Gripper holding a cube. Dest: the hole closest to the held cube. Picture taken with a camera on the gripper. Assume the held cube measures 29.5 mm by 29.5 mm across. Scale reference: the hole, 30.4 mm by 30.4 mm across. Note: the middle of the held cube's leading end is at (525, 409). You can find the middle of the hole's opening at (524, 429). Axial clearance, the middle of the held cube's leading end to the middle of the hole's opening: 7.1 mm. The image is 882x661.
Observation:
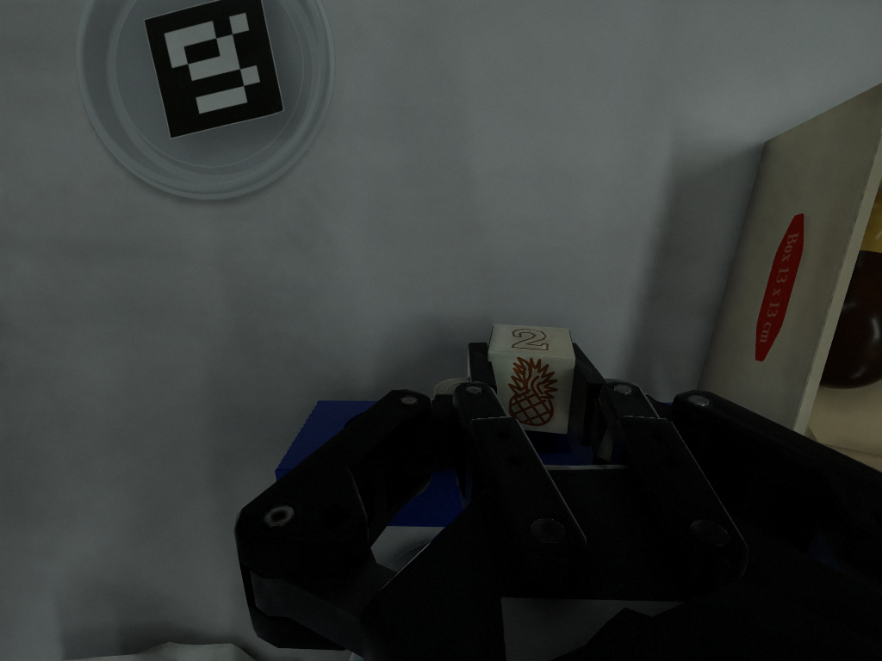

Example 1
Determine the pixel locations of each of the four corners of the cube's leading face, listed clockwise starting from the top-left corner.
(490, 388), (562, 395), (568, 435), (483, 426)
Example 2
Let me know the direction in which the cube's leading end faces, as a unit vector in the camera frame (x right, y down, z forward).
[0.00, 0.94, 0.35]
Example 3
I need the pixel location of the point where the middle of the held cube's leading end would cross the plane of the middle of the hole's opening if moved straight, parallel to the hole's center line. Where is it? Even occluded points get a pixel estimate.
(524, 425)
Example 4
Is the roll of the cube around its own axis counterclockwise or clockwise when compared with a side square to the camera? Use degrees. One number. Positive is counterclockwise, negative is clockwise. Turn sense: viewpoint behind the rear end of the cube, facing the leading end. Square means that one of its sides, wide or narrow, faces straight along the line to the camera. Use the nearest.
1.8
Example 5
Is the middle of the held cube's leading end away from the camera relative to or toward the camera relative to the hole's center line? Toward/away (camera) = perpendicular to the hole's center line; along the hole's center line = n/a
Away
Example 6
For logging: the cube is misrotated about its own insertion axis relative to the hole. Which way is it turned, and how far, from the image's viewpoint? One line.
clockwise 7.9 degrees
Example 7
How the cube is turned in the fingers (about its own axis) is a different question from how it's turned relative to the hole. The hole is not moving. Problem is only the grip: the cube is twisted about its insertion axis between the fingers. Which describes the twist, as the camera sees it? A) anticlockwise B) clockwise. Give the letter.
B
